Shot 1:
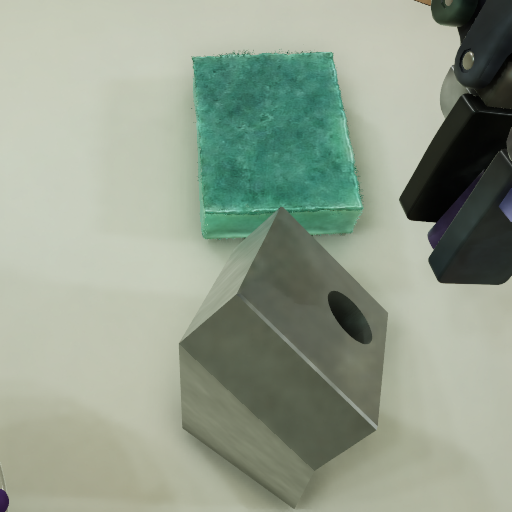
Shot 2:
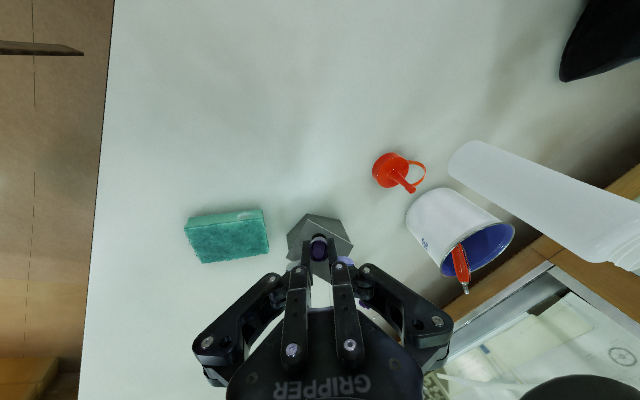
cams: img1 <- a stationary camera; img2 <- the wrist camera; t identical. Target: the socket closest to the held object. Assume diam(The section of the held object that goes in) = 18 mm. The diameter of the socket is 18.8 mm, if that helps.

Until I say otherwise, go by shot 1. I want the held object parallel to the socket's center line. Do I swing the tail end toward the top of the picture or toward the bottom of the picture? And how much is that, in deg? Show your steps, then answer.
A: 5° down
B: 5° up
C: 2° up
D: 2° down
Leading end at [448, 252]
10 mm back along its center line: [474, 227]
If it were straight, that would be at [477, 230]
The difference has a component of 3.5 px toward the top of the picture
At about 3.83 px/mm, that's 3.5 / 3.83 = 0.9 mm
Its tail end leans asin(0.9 / 10) = 5° that way, so its leading end points toward the bottom of the picture
Final answer: A

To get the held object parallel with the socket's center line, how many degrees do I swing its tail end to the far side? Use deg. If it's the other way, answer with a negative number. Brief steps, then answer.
If it were straight, the held object would be seen about 76° from end-on
It's seen about 71° from end-on
Its tail end leans 76 - 71 = 5° to the near side, so its leading end points to the far side
Final answer: 5

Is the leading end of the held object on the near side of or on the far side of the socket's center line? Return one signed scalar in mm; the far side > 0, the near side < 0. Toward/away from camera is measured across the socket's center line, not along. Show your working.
Leading end at [448, 252], socket at [350, 317]
Gap along the axis ≈ 34.5 mm
Pushed straight in, it lands at [354, 323]
Its miss has a component of 0.8 px to the near side
Scale that way ≈ 1.33 px/mm
Offset = 0.8 / 1.33 = 0.6 mm
Final answer: -0.6

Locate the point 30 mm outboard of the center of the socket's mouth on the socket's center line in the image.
[430, 255]

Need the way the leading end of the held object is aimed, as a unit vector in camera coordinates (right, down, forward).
[-0.58, 0.65, 0.49]

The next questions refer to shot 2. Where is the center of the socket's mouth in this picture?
[318, 241]

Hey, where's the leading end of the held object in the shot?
[319, 244]

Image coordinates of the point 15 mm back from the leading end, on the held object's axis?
[318, 248]

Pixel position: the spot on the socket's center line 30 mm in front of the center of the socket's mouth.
[317, 244]

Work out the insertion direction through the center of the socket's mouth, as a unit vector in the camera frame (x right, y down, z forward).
[0.03, 0.10, 0.99]

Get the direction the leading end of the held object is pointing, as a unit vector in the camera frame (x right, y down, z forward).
[0.04, -0.03, 1.00]

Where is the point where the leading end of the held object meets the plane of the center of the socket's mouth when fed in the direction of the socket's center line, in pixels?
[320, 240]
